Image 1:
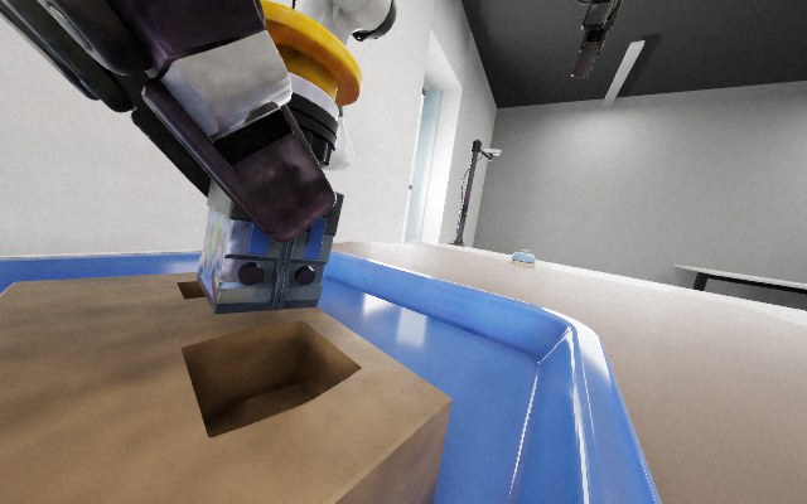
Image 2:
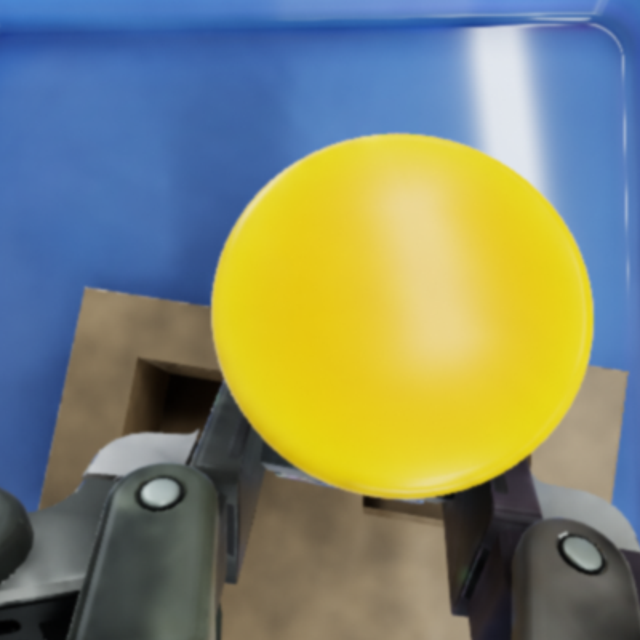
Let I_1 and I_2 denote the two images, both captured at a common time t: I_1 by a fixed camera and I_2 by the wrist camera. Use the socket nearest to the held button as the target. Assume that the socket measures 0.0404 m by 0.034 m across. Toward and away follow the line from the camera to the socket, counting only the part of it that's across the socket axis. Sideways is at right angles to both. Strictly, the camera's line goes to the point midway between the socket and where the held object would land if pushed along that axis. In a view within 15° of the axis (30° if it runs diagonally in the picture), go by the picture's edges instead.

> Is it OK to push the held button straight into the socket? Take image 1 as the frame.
Not yet. Swing the held button's tail end 7° left, pivoting on its leading end. Move the held button 5 mm right and 22 mm closer to the camera. Then push it straight in.
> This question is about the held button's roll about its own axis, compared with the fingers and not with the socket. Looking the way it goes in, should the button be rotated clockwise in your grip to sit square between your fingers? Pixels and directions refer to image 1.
No
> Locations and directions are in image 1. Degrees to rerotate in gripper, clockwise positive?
-3°
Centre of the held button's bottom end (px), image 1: [257, 293]
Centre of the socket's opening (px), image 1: [273, 358]
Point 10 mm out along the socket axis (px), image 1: [275, 323]
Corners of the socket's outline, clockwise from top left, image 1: [179, 344], [300, 318], [367, 372], [211, 448]
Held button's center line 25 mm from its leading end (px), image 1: [271, 220]
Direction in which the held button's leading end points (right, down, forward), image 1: [-0.23, 0.97, 0.08]
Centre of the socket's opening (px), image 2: [446, 457]
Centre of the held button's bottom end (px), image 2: [358, 429]
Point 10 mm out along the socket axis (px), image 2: [453, 456]
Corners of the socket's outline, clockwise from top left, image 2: [375, 375], [539, 402], [520, 541], [353, 511]
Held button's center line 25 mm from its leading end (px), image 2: [366, 407]
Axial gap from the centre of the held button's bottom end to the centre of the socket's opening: 11 mm
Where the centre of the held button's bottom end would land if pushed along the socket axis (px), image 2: [358, 432]
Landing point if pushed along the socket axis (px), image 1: [255, 325]
